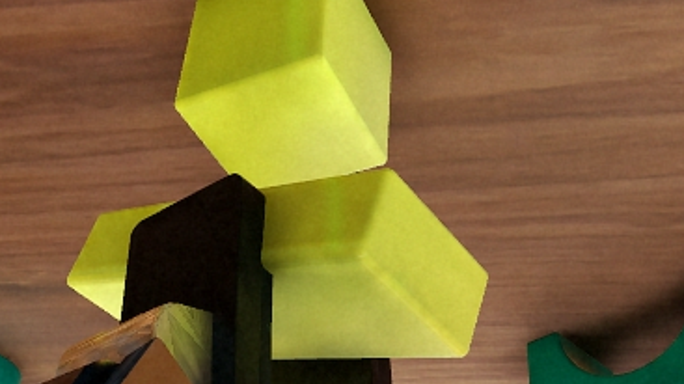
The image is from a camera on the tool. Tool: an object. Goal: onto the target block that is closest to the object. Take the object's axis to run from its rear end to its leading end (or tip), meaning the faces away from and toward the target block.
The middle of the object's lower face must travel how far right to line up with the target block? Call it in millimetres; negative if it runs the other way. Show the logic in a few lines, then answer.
Leading end at [282, 239], target block at [282, 137]
Gap along the axis ≈ 24.0 mm
Pushed straight on, it lands at [295, 129]
Its miss has a component of 12.2 px right
Scale that way ≈ 5.72 px/mm
Offset = 12.2 / 5.72 = 2.1 mm
Answer: -2.1

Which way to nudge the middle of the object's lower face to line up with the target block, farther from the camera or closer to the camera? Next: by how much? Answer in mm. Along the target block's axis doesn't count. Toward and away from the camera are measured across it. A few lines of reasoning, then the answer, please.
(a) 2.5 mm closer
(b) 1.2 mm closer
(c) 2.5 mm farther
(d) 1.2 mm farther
Leading end at [282, 239], target block at [282, 137]
Gap along the axis ≈ 24.0 mm
Pushed straight on, it lands at [295, 129]
Its miss has a component of 9.7 px closer to the camera
Scale that way ≈ 3.89 px/mm
Offset = 9.7 / 3.89 = 2.5 mm
Answer: c

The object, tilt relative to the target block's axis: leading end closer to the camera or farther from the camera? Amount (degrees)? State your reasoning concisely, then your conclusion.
Leading end at [282, 239]
10 mm back along its center line: [264, 294]
If it were straight, that would be at [276, 291]
The difference has a component of 5.9 px farther from the camera
At about 3.58 px/mm, that's 5.9 / 3.58 = 1.6 mm
Its rear end leans asin(1.6 / 10) = 9° that way, so its leading end points closer to the camera
Answer: Closer, 9°

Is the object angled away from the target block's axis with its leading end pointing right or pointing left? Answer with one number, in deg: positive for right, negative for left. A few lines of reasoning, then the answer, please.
Leading end at [282, 239]
10 mm back along its center line: [264, 294]
If it were straight, that would be at [276, 291]
The difference has a component of 12.2 px left
At about 6.5 px/mm, that's 12.2 / 6.5 = 1.9 mm
Its rear end leans asin(1.9 / 10) = 11° that way, so its leading end points right
Answer: 11

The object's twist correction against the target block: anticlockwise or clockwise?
The twist correction is clockwise.

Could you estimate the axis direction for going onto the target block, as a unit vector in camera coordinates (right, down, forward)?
[0.08, -0.79, 0.61]

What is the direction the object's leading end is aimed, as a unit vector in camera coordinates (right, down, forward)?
[0.28, -0.84, 0.46]

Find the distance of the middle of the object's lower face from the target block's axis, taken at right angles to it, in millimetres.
3.3 mm
